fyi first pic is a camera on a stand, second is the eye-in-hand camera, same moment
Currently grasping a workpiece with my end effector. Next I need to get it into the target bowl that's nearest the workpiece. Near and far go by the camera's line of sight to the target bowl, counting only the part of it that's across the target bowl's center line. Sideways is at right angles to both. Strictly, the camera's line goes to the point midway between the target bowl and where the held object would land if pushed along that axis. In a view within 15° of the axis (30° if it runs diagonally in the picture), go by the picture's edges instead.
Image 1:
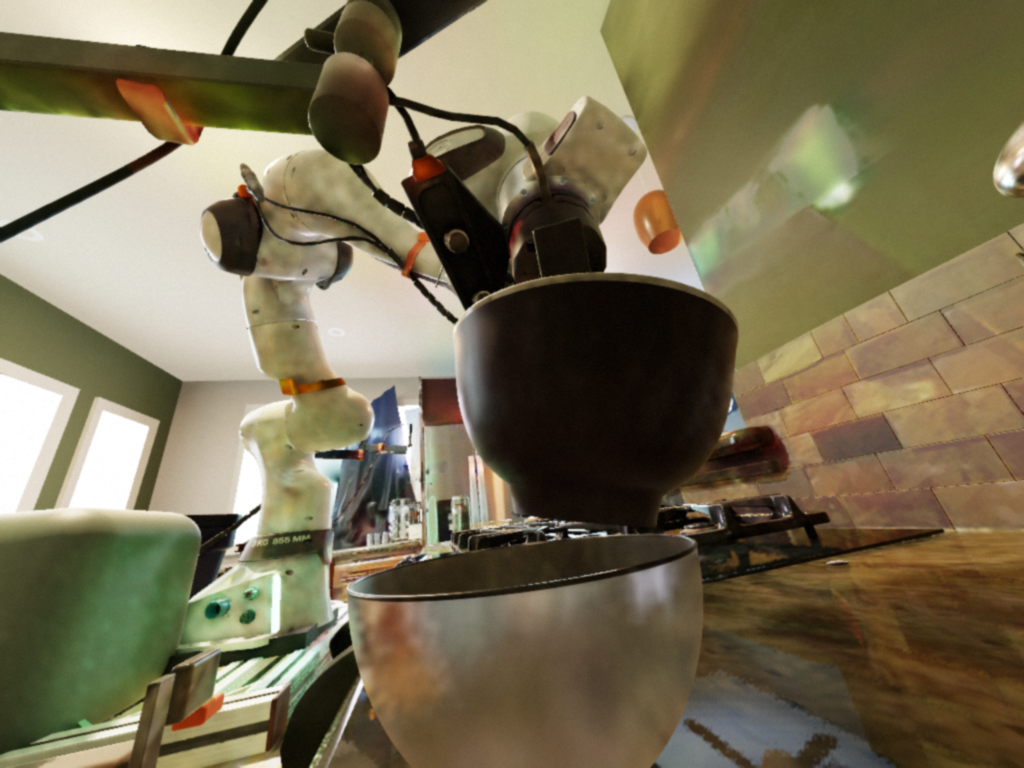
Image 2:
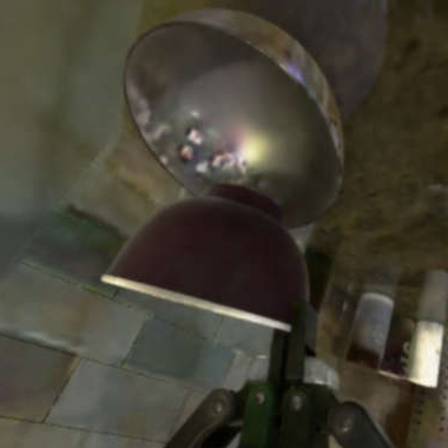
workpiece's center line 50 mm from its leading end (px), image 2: (221, 282)
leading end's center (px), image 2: (245, 207)
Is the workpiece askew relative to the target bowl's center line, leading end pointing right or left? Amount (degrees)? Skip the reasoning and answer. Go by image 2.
left, 8.3 degrees
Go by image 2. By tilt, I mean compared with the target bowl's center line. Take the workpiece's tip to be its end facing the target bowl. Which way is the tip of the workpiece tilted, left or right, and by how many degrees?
Left, 8.3 degrees
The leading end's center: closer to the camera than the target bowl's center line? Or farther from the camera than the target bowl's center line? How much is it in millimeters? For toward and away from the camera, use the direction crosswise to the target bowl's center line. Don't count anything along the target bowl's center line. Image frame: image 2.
farther, 18 mm
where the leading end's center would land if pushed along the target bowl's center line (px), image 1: (587, 550)
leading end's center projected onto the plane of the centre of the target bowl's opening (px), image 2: (252, 194)
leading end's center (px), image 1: (582, 518)
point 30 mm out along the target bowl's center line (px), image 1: (513, 476)
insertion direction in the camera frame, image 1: [0.12, 0.92, -0.37]
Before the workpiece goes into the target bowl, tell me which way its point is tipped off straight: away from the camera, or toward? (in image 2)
Toward
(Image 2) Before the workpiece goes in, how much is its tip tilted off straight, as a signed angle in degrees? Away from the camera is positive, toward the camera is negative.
-8.3°
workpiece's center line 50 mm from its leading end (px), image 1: (583, 391)
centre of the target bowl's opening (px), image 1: (522, 556)
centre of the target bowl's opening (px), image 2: (234, 161)
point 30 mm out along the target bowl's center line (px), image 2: (212, 202)
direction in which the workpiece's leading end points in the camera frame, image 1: [-0.08, 0.95, -0.31]
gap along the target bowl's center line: 11 mm
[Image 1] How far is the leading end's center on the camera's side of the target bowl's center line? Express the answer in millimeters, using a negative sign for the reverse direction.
+6
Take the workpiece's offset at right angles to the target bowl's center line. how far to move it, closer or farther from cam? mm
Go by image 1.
farther, 6 mm
